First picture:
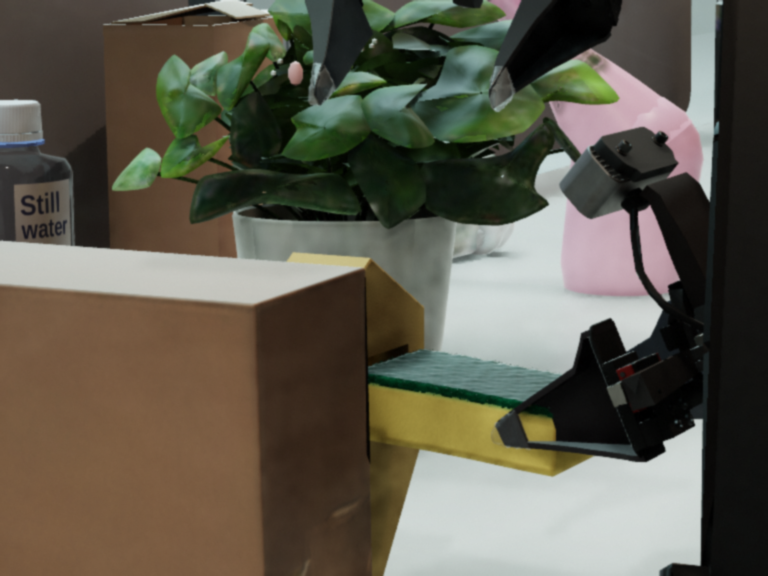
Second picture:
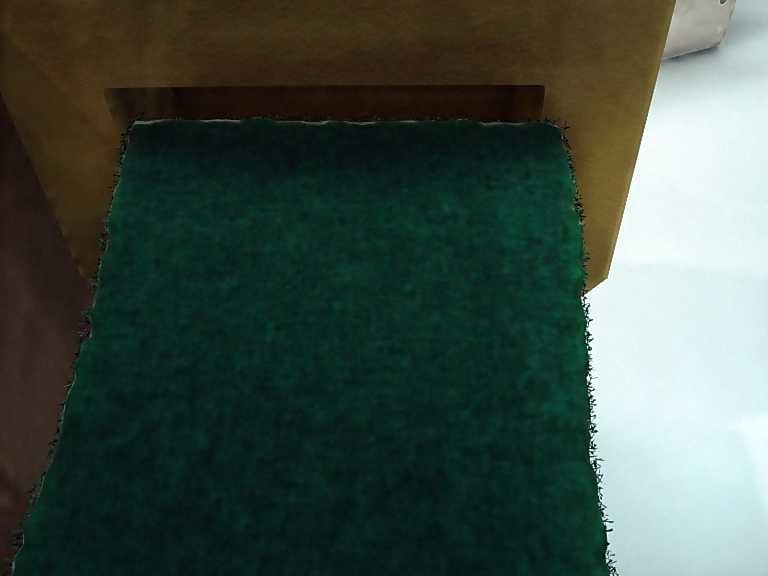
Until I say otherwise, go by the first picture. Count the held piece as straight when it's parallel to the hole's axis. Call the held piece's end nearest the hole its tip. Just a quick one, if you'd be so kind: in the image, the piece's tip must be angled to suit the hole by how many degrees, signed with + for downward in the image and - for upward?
+4°
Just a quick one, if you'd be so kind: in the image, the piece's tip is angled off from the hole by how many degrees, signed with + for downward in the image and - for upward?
-4°
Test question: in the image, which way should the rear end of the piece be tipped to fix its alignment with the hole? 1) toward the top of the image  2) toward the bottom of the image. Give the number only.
1
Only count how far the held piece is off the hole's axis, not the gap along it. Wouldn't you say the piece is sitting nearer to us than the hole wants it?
No
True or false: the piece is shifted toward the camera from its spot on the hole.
False
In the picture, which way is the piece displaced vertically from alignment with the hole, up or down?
Up
